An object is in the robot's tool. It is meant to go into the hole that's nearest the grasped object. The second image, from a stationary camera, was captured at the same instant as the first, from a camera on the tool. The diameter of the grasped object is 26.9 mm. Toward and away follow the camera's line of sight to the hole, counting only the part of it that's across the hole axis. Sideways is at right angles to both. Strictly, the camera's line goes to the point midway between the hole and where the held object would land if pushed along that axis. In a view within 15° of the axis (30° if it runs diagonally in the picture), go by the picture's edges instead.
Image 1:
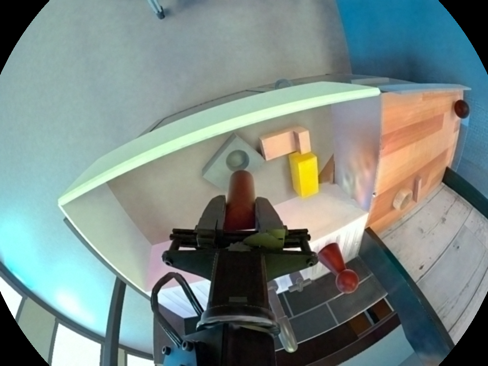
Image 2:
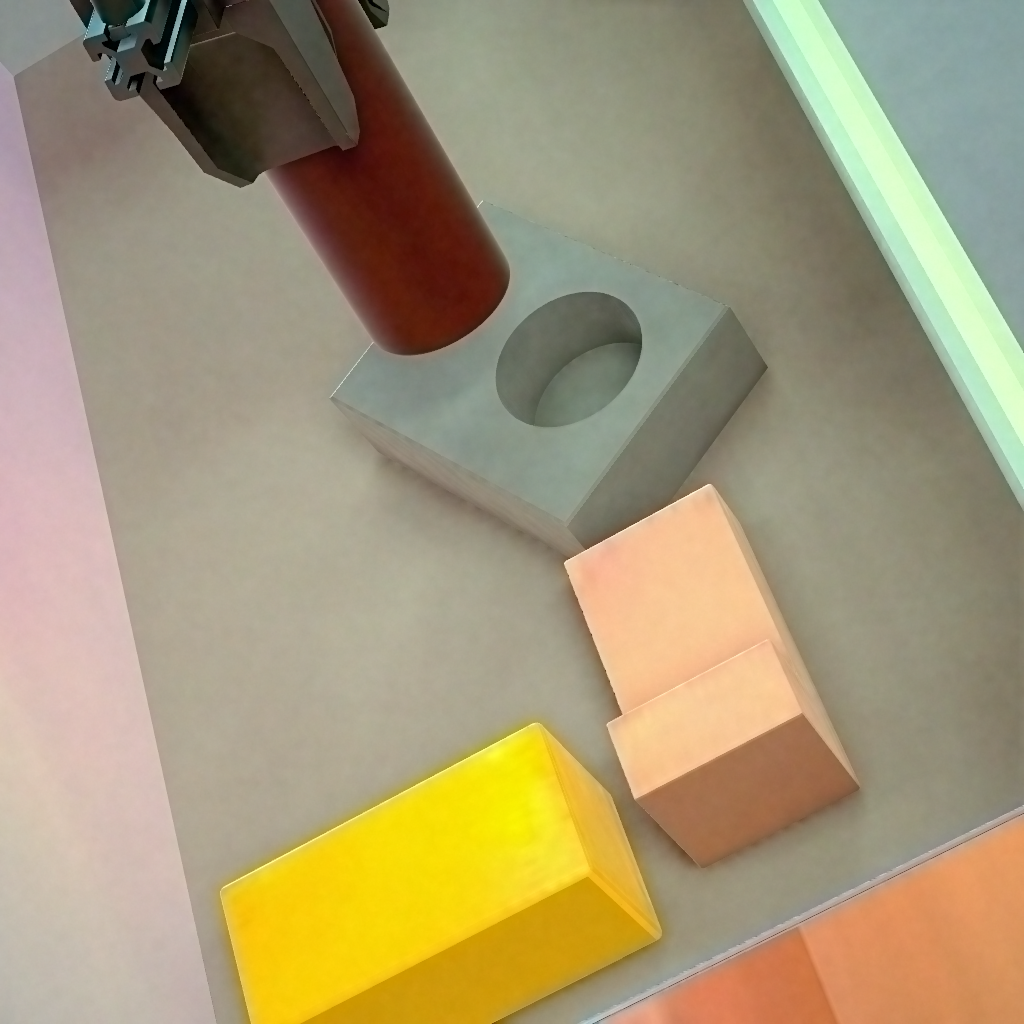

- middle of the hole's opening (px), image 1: (237, 161)
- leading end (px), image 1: (241, 180)
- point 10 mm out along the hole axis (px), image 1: (239, 164)
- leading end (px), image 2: (440, 301)
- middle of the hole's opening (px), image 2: (568, 358)
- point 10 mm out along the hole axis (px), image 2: (544, 327)
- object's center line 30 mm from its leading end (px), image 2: (360, 169)
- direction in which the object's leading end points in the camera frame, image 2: [0.42, 0.66, 0.63]
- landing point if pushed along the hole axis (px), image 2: (500, 376)
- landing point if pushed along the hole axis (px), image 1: (237, 171)
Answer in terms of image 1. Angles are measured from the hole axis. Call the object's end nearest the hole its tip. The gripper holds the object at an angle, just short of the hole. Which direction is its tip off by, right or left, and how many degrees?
Right, 12 degrees
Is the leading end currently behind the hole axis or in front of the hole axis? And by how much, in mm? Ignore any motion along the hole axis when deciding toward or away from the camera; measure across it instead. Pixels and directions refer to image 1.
behind, 12 mm
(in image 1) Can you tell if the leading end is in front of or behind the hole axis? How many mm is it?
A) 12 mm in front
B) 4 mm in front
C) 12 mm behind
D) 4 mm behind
C
